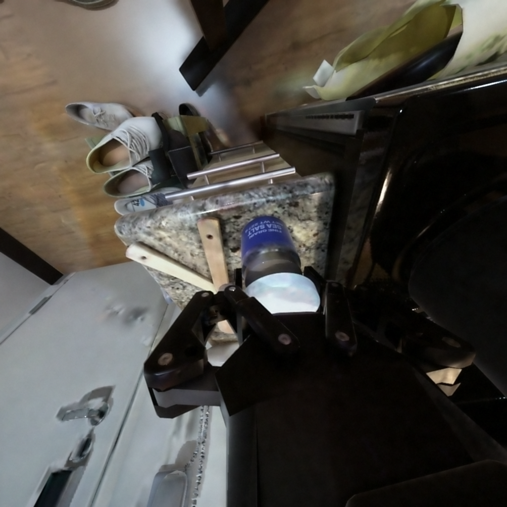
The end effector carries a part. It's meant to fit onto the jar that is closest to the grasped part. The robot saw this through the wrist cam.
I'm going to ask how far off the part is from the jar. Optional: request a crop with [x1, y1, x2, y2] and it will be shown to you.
[180, 210, 320, 350]
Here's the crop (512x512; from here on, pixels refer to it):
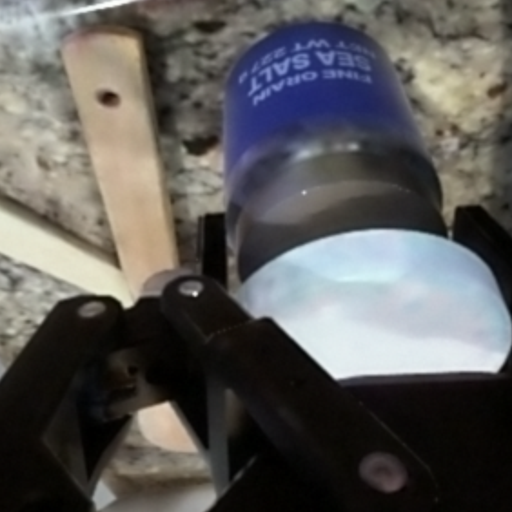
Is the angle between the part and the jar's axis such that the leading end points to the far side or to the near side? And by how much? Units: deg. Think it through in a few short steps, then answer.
Leading end at (359, 323)
10 mm back along its center line: (367, 360)
If it were straight, that would be at (367, 360)
The difference has a component of 0.4 px to the far side
At about 2.42 px/mm, that's 0.4 / 2.42 = 0.2 mm
Its tail end leans asin(0.2 / 10) = 1° that way, so its leading end points to the near side
Answer: 1° to the near side
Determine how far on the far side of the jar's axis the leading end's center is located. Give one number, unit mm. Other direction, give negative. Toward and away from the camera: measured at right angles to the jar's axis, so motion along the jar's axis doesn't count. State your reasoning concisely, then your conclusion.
Leading end at (359, 323), jar at (343, 262)
Gap along the axis ≈ 22.7 mm
Pushed straight on, it lands at (343, 252)
Its miss has a component of 9.3 px to the near side
Scale that way ≈ 2.43 px/mm
Offset = 9.3 / 2.43 = 3.8 mm
Answer: -3.8
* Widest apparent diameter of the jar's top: 216 px
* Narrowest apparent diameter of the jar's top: 141 px
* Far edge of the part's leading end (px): (373, 390)
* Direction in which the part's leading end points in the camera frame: [-0.07, -0.64, 0.76]
